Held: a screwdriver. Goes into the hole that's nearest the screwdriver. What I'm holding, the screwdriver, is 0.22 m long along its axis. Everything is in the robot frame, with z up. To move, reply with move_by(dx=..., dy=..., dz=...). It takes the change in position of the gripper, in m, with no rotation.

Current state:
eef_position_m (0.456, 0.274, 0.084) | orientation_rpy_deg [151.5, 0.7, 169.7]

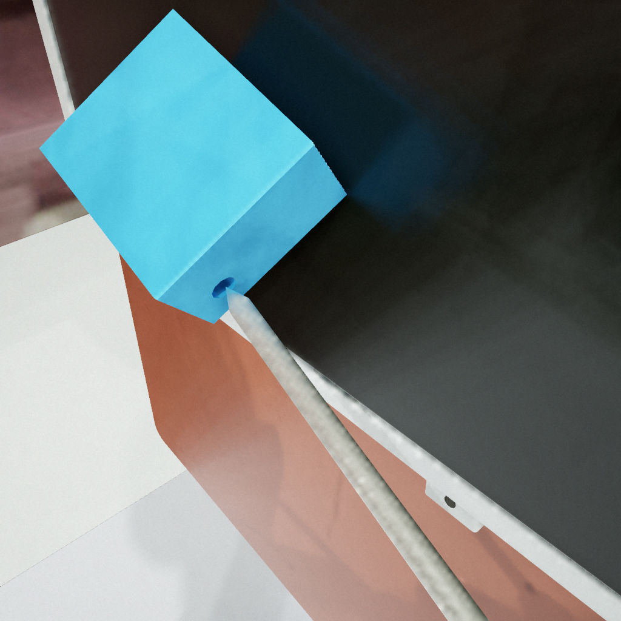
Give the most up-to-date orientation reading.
[151.5, 0.7, 169.7]
